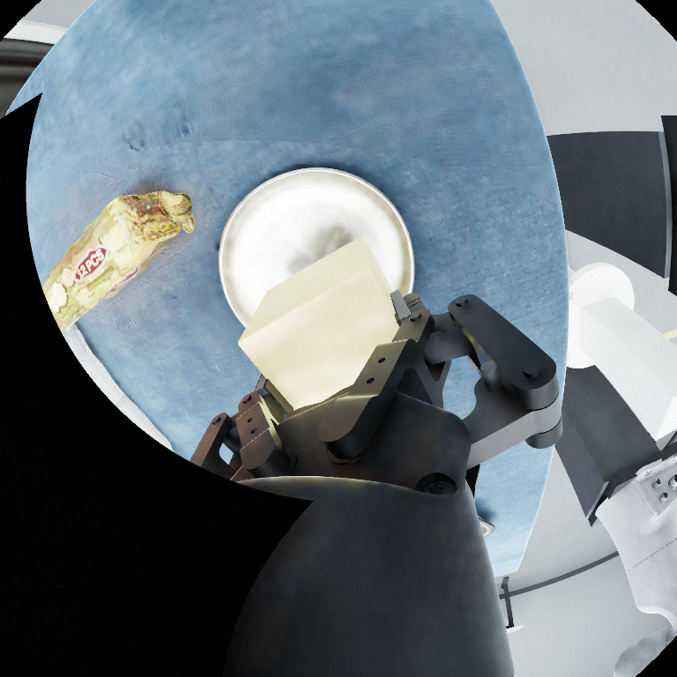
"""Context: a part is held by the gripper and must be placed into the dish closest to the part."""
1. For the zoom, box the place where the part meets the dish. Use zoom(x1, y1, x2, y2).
zoom(170, 120, 580, 530)
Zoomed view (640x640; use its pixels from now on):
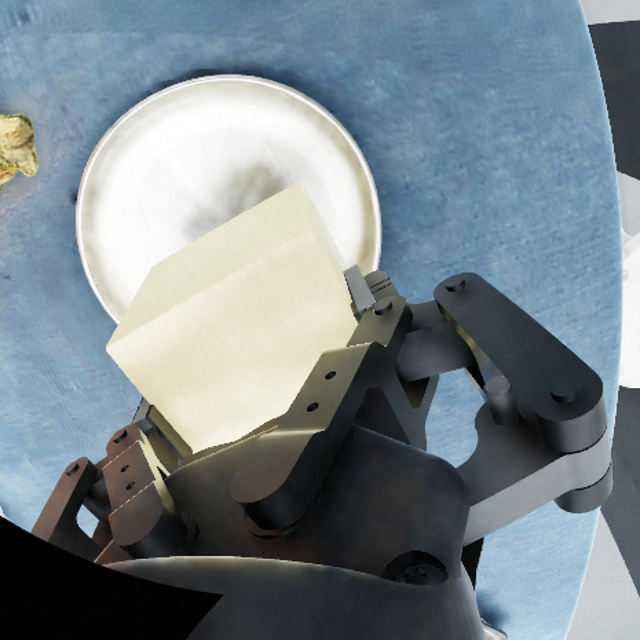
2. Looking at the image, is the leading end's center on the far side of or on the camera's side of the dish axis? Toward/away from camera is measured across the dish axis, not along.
Far side
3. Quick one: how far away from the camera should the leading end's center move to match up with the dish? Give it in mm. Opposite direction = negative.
-14
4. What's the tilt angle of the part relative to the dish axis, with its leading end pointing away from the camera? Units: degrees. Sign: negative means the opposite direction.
2
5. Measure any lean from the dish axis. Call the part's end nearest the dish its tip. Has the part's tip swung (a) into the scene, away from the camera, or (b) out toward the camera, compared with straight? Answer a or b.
a
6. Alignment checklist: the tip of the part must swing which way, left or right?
right
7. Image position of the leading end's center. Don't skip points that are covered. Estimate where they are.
(266, 292)
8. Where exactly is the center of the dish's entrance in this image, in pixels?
(223, 240)
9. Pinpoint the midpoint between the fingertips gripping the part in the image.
(266, 339)
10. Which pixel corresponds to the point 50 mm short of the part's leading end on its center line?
(266, 353)
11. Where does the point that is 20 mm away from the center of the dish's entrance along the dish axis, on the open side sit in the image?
(215, 256)
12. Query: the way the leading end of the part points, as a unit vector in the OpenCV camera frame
[0.01, -0.49, 0.87]
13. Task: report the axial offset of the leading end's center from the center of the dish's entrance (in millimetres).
6 mm
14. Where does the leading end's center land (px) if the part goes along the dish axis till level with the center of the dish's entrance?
(267, 287)
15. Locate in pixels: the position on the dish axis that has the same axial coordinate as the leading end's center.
(221, 244)
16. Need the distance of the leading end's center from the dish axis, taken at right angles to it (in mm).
28 mm
